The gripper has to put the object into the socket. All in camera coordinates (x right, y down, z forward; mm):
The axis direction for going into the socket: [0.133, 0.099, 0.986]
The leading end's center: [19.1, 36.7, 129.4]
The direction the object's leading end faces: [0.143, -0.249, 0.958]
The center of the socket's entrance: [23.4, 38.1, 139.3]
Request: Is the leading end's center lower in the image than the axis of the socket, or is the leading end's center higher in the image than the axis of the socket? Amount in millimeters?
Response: 0.4 mm higher

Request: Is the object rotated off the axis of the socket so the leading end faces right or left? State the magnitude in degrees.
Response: 1° right

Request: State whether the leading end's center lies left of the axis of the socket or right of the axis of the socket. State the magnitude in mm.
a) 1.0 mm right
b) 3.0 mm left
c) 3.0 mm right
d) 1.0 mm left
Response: b

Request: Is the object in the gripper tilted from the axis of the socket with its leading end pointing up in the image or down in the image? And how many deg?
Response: 20° up
